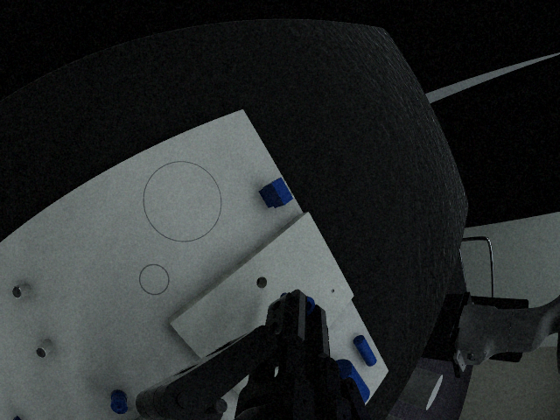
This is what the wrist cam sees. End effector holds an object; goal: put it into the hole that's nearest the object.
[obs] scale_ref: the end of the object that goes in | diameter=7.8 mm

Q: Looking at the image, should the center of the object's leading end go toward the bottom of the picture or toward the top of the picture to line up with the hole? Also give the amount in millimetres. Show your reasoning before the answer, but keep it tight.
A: Leading end at (284, 297), hole at (261, 282)
Gap along the axis ≈ 24.8 mm
Pushed straight in, it lands at (266, 293)
Its miss has a component of 10.0 px toward the bottom of the picture
Scale that way ≈ 1.26 px/mm
Offset = 10.0 / 1.26 = 7.9 mm
Answer: Up, 7.9 mm
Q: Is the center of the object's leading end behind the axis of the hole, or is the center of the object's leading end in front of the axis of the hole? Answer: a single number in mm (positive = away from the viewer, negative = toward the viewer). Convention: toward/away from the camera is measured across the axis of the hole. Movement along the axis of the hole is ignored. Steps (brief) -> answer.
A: Leading end at (284, 297), hole at (261, 282)
Gap along the axis ≈ 24.8 mm
Pushed straight in, it lands at (266, 293)
Its miss has a component of 6.5 px away from the viewer
Scale that way ≈ 1.11 px/mm
Offset = 6.5 / 1.11 = 5.9 mm
Answer: 5.9
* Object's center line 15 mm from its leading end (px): (296, 302)
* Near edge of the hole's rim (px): (257, 281)
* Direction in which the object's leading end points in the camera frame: [-0.52, 0.08, 0.85]
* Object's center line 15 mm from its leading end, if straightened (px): (297, 300)
